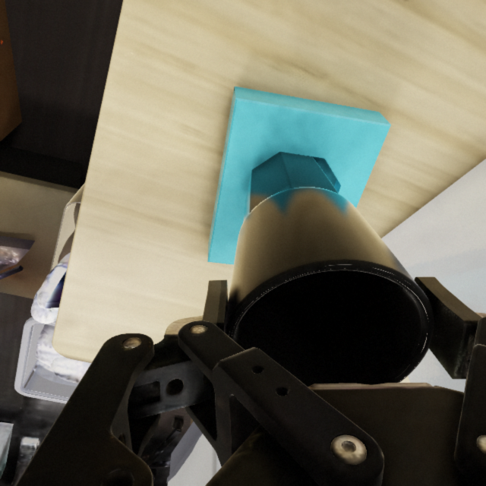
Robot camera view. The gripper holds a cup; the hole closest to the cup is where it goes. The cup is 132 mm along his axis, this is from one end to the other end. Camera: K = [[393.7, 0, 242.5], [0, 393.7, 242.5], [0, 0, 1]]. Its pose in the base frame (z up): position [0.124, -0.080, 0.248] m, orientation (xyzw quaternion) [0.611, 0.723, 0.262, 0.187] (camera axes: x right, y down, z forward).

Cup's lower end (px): [286, 190]
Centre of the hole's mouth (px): [294, 195]
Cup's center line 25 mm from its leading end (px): [291, 208]
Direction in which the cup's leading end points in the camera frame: [-0.02, -0.55, 0.83]
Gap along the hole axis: 0.41 cm
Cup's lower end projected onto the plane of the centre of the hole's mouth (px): [285, 187]
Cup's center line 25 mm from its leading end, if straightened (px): [292, 211]
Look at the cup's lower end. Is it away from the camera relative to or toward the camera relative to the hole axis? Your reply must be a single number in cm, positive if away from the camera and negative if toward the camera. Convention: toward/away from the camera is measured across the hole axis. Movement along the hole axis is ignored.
-0.79
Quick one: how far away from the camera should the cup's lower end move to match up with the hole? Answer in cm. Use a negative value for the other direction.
0.79
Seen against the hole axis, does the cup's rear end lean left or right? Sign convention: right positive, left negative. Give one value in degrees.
0
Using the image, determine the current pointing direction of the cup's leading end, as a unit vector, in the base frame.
[0.06, 0.04, -1.00]
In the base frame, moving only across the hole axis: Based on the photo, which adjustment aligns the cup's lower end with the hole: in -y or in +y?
+y
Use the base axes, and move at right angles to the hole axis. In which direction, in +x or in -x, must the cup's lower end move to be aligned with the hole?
+x
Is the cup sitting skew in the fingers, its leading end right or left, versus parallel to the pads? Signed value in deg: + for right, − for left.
-1
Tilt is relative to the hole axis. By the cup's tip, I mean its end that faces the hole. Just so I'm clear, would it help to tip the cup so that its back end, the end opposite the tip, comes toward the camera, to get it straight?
No
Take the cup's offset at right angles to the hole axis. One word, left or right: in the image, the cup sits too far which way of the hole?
left
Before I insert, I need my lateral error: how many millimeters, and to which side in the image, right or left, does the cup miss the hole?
4.0 mm, left
